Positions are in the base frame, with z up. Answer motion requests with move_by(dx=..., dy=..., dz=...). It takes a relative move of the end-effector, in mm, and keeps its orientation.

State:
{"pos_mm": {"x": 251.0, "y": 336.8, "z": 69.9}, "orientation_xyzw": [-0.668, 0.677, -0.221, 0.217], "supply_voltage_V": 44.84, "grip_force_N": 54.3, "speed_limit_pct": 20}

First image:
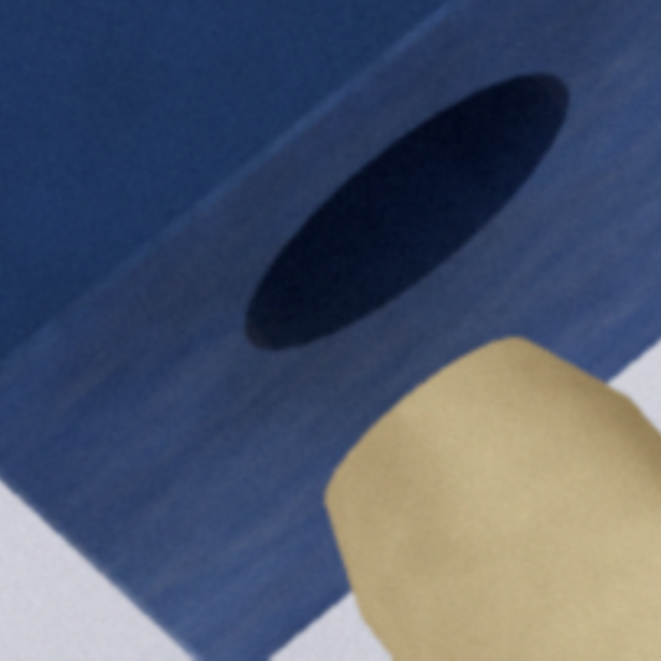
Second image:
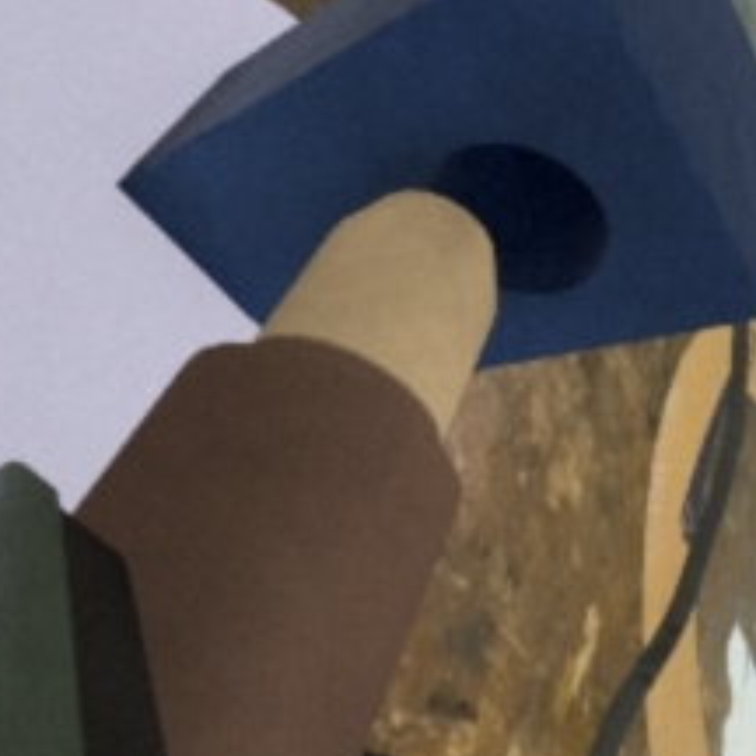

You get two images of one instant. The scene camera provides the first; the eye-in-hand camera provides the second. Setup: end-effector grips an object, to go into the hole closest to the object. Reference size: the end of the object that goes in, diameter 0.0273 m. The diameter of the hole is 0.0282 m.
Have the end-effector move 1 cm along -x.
move_by(dx=-10.0, dy=0.0, dz=0.0)
